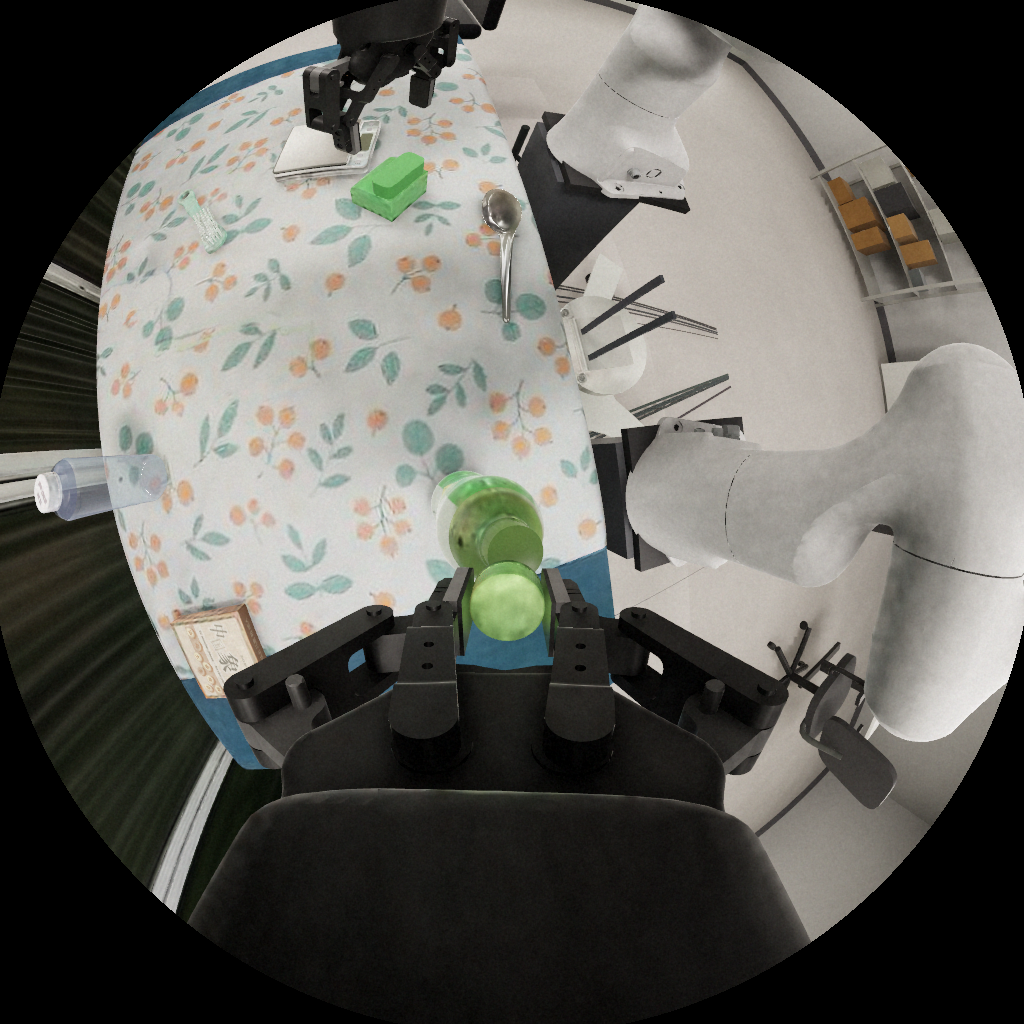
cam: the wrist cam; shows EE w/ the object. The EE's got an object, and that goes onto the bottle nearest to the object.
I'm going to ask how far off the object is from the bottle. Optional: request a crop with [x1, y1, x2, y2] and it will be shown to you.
[400, 490, 600, 690]
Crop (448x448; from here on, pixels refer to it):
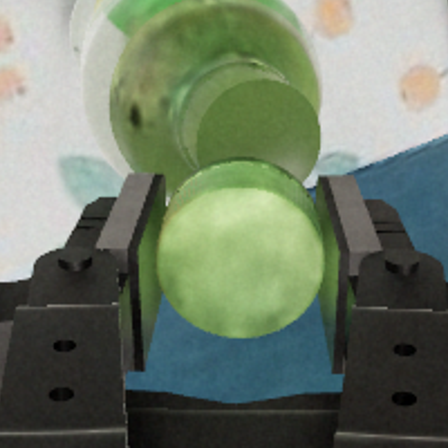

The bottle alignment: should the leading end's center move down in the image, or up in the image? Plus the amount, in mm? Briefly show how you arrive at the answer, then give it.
Leading end at [241, 231], bottle at [259, 143]
Gap along the axis ≈ 4.3 mm
Pushed straight on, it lands at [236, 223]
Its miss has a component of 79.0 px down in the image
Scale that way ≈ 4.84 px/mm
Offset = 79.0 / 4.84 = 16.3 mm
So: 16.3 mm up

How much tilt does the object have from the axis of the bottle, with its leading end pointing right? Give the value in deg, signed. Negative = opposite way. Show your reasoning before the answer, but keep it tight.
Leading end at [241, 231]
10 mm back along its center line: [240, 251]
If it were straight, that would be at [254, 251]
The difference has a component of 13.4 px left
At about 5.39 px/mm, that's 13.4 / 5.39 = 2.5 mm
Its tail end leans asin(2.5 / 10) = 14° that way, so its leading end points right
So: 14

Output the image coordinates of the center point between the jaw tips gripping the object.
[240, 234]

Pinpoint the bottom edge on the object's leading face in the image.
[241, 301]

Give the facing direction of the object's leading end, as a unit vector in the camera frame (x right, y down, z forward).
[0.01, -0.15, 0.99]

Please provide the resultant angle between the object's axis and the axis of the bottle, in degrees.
14
